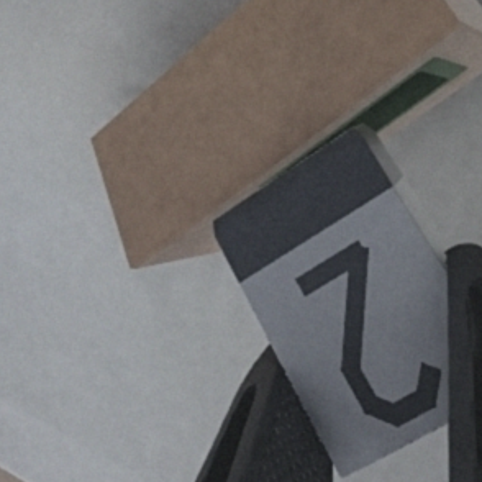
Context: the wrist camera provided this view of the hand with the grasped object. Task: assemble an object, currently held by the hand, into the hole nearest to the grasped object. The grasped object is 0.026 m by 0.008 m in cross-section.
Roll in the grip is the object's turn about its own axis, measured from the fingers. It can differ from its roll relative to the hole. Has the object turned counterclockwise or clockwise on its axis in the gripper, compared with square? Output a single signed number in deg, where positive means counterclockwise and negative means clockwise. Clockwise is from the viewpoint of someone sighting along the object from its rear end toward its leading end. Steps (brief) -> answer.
Across its leading end, its midline runs from (219, 216) to (361, 123)
Square in the fingers, that would run from (225, 214) to (357, 124)
So it's rolled about 7° clockwise
Answer: -7

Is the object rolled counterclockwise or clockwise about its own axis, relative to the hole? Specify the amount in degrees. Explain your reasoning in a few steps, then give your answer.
Across its leading end, its midline runs from (219, 216) to (361, 123)
Matched to the hole, that would run from (225, 213) to (357, 124)
So it's rolled about 8° clockwise
Answer: Clockwise, 8°

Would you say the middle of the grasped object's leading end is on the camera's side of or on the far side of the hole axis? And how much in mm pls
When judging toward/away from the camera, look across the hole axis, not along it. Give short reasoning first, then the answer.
Leading end at (288, 171), hole at (363, 127)
Gap along the axis ≈ 4.6 mm
Pushed straight in, it lands at (275, 143)
Its miss has a component of 28.2 px towards the camera
Scale that way ≈ 1.85 px/mm
Offset = 28.2 / 1.85 = 15.2 mm
Answer: Camera's side, 15.2 mm

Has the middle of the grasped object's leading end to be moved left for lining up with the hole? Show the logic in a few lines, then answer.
Leading end at (288, 171), hole at (363, 127)
Gap along the axis ≈ 4.6 mm
Pushed straight in, it lands at (275, 143)
Its miss has a component of 85.0 px left
Scale that way ≈ 6.35 px/mm
Offset = 85.0 / 6.35 = 13.4 mm
Answer: No

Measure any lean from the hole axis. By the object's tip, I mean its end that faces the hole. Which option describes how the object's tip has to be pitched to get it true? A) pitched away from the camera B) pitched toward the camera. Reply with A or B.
A
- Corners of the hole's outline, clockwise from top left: (276, 176), (419, 70), (449, 78), (316, 174)
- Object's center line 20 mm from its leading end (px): (365, 304)
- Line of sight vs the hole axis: 75°
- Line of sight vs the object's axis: 87°
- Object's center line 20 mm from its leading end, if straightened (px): (355, 314)
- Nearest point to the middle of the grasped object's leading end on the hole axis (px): (376, 151)
